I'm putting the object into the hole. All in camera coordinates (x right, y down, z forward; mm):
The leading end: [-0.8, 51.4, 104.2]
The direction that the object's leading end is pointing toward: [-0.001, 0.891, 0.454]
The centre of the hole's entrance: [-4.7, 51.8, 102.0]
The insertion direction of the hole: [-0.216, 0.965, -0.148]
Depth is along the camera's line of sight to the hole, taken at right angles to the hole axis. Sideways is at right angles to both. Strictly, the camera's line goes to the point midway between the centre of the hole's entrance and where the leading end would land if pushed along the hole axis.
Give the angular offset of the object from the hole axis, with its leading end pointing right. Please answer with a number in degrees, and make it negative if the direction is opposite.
8
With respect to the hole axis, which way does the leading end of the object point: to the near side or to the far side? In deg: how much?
far side, 37 degrees
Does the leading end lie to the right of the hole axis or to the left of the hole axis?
right
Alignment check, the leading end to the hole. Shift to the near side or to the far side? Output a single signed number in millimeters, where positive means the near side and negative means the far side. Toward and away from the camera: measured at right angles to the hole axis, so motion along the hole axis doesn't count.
2
